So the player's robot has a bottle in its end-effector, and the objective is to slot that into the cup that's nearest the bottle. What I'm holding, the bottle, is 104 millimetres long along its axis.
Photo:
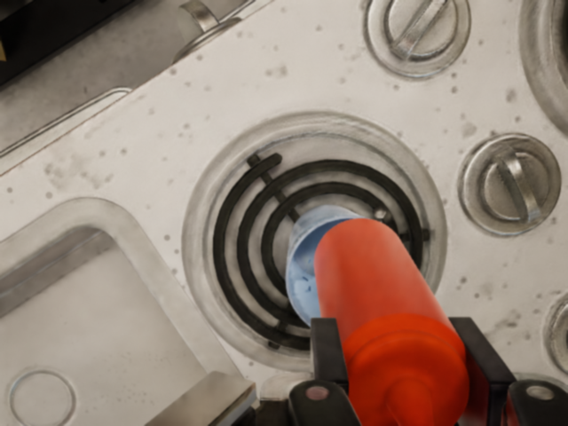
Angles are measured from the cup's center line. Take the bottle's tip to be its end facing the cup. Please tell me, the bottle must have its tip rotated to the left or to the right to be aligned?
To the left.
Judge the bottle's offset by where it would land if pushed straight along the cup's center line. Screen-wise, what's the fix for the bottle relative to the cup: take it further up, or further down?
Take it further down on the screen.
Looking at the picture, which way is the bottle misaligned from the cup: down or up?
Up
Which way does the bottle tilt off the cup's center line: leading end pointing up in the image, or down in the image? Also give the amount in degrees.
Up, 8.3°
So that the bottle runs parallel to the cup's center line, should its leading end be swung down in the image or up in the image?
Down
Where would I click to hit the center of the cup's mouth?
[348, 278]
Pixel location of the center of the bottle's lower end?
[359, 260]
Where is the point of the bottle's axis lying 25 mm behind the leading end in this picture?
[368, 287]
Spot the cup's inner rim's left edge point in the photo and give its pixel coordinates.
[287, 279]
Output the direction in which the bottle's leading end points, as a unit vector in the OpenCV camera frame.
[-0.01, -0.27, 0.96]
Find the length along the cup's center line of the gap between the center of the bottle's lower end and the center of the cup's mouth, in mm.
11 mm
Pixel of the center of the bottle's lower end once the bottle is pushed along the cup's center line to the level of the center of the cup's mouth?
[354, 255]
